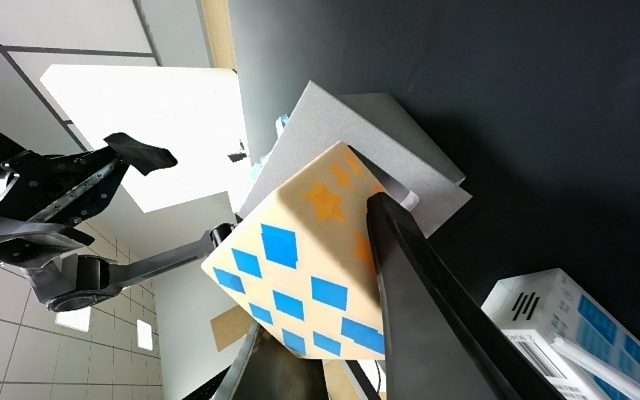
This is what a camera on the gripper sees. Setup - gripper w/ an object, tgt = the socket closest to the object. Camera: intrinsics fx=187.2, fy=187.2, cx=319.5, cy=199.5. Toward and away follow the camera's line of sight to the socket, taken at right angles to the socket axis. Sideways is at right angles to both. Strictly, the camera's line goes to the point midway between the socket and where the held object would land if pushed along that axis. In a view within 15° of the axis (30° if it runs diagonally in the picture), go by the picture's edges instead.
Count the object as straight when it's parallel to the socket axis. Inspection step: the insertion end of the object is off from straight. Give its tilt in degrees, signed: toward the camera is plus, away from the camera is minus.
16.3°
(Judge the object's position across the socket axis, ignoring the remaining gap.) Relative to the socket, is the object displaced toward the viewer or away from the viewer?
Toward the viewer
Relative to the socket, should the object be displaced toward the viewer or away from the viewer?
Away from the viewer
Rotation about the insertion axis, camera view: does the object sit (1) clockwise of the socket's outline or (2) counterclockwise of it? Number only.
1
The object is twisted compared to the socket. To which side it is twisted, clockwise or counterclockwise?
Clockwise
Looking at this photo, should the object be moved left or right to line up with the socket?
It should be moved right.
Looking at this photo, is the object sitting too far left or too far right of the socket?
It's sitting too far left.
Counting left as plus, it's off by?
5 mm
